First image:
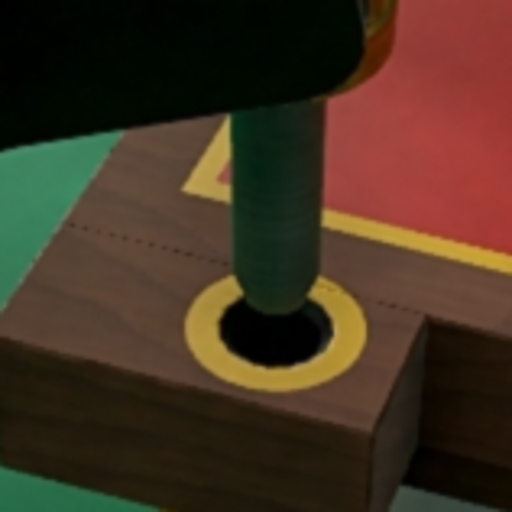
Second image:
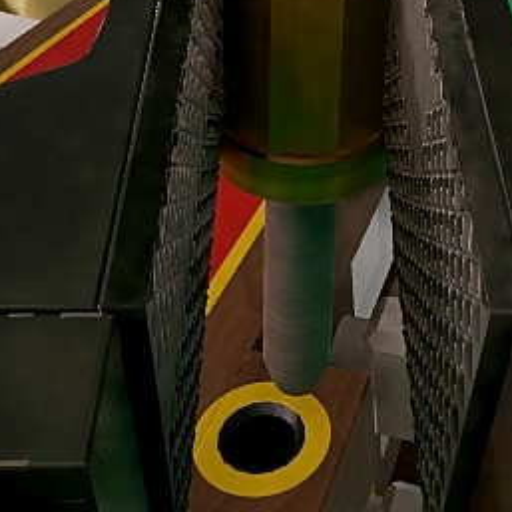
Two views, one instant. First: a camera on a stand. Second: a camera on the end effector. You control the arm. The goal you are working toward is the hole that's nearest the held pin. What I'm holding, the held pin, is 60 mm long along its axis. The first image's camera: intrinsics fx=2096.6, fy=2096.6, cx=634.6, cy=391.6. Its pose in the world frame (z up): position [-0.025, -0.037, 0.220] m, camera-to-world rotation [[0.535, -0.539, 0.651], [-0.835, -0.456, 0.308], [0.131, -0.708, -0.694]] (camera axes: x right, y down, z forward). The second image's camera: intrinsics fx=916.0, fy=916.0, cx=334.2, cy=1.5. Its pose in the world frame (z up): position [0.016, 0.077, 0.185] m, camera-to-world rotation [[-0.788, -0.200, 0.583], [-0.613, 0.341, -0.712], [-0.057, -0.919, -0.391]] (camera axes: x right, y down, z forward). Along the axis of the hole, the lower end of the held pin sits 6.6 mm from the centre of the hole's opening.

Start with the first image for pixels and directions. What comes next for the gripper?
Swing the held pin's upper end 5.3 degrees away from the camera, pivoting on its lower end. Move the held pin 4 mm away from the camera. Then guide it straight in.
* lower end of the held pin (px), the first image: x=275, y=295
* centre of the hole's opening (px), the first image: x=276, y=327
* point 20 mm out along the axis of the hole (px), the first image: x=280, y=107
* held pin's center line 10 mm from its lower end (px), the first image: x=277, y=193
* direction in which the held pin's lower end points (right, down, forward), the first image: [-0.14, 0.64, 0.76]
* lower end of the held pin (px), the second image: x=296, y=380
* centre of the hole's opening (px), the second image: x=261, y=435
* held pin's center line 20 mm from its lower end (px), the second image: x=301, y=196
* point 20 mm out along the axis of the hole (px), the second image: x=241, y=263
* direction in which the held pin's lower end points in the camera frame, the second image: [-0.04, 0.92, 0.39]
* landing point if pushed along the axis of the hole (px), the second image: x=301, y=433
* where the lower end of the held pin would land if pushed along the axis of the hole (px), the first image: x=274, y=363
